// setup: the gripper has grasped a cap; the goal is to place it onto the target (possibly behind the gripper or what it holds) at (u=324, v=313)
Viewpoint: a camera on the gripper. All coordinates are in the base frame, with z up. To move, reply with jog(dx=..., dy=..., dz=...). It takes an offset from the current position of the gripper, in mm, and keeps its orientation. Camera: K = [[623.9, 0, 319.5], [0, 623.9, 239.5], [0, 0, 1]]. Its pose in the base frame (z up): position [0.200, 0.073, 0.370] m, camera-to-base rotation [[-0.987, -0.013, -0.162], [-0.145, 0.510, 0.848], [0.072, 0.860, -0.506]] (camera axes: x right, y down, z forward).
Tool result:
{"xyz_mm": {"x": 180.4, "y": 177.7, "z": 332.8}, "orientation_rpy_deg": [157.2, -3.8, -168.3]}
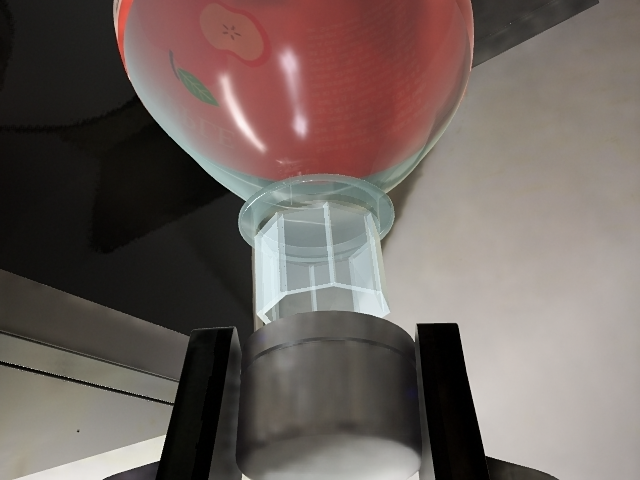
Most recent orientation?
[157.2, -3.8, -168.3]
